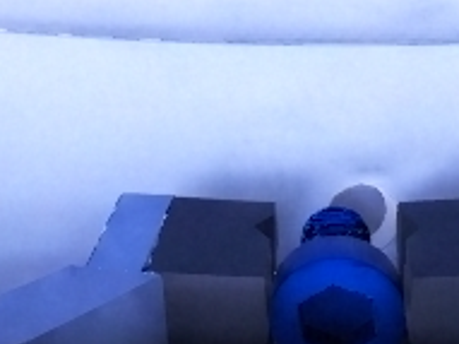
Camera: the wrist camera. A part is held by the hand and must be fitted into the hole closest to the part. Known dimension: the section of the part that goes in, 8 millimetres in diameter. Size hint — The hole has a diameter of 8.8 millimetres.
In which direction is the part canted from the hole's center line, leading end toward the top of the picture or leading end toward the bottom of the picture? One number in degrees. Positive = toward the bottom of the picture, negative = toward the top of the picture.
-9
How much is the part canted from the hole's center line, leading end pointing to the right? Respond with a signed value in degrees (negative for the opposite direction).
3
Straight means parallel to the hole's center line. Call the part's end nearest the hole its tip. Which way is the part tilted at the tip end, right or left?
Right
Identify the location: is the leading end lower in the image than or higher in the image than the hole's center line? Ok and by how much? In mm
Lower, 1.7 mm
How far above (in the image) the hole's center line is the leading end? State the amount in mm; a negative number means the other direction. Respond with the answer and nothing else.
-1.7
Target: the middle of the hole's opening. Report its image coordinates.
[362, 219]
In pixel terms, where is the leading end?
[335, 236]
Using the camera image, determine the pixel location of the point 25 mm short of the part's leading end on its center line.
[337, 309]
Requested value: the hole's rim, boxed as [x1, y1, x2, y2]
[326, 185, 398, 253]
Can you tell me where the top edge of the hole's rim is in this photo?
[362, 184]
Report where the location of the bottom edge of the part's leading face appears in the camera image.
[335, 268]
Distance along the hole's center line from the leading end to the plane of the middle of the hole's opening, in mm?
Hard to tell when looking along the axis: roughly 0 to 10 mm. A side view would settle it.
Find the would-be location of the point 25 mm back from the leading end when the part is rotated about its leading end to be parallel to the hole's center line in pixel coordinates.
[351, 269]
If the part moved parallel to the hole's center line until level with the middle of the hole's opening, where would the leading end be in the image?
[333, 233]
